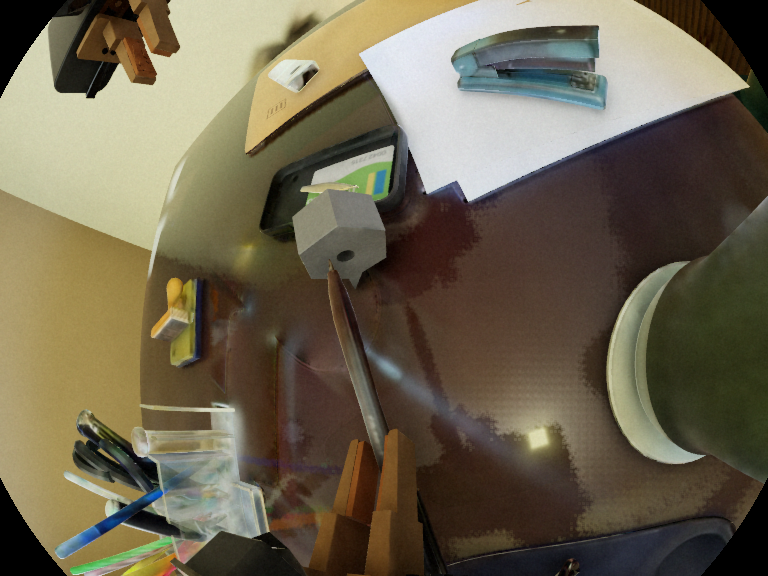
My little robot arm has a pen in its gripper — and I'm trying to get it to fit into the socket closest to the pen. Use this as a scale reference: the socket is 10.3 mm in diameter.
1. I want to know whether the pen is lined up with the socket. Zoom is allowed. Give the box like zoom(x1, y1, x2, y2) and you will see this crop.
zoom(280, 240, 380, 340)
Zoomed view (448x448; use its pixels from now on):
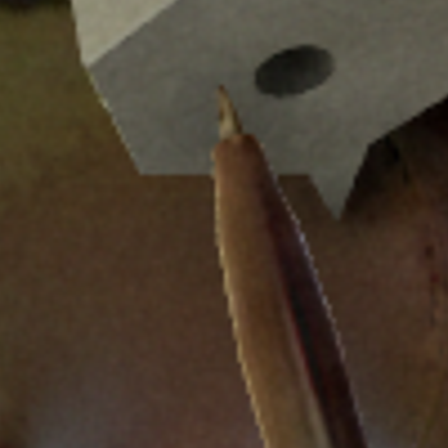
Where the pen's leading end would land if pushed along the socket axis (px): [216, 72]
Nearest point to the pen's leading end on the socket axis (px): [298, 87]
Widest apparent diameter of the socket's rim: 85 px
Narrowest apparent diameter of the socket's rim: 47 px
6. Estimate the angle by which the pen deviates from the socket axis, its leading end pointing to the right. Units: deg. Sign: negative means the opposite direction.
0
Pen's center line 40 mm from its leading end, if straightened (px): [302, 400]
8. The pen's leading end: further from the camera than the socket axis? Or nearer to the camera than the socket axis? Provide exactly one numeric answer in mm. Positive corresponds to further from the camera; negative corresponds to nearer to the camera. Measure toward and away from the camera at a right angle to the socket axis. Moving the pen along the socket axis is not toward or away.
-4
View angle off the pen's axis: 57°
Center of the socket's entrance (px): [294, 71]
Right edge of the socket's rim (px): [335, 60]
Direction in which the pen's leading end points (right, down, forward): [-0.30, -0.86, 0.41]
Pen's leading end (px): [220, 87]
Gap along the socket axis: 2 mm
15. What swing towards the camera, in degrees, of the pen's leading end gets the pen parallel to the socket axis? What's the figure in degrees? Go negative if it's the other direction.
-1
